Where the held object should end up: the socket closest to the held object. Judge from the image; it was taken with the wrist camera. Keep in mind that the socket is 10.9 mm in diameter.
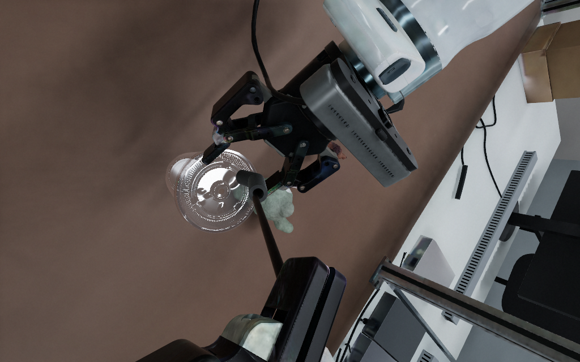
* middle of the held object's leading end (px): x=255, y=197
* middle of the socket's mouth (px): x=258, y=193
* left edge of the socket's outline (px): x=252, y=194
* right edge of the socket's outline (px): x=263, y=193
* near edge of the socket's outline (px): x=257, y=188
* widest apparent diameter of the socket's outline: 11 px
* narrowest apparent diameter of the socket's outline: 11 px
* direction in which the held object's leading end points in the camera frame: [-0.20, -0.21, 0.96]
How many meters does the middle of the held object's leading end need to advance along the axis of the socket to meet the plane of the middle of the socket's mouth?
Can't tell exactly from this far: about 0.0000 to 0.0150 m. A closer look would help.
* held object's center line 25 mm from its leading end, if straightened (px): x=256, y=207
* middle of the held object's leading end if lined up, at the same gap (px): x=258, y=196
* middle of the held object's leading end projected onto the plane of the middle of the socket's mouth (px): x=254, y=194
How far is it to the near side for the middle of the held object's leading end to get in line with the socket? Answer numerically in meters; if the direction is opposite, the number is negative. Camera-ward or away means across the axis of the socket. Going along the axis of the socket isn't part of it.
0.0004
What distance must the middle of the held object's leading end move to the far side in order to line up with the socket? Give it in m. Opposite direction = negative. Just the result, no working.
-0.0004
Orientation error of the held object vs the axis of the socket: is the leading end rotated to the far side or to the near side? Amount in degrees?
4 deg to the far side
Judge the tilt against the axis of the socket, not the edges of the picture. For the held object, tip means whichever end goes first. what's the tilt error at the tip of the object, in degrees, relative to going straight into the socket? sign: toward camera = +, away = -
-4°
